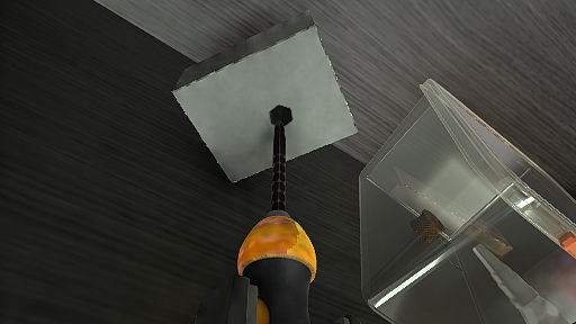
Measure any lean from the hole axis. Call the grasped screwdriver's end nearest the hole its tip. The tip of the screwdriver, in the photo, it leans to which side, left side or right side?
right
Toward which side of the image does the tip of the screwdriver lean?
Right
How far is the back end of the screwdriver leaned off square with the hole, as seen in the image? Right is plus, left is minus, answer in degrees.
-2°
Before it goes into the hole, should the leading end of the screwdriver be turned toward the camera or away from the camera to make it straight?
away
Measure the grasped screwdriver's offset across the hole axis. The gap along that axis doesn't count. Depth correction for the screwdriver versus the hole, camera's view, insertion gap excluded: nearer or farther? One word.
nearer
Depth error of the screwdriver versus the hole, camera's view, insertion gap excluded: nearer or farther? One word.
farther
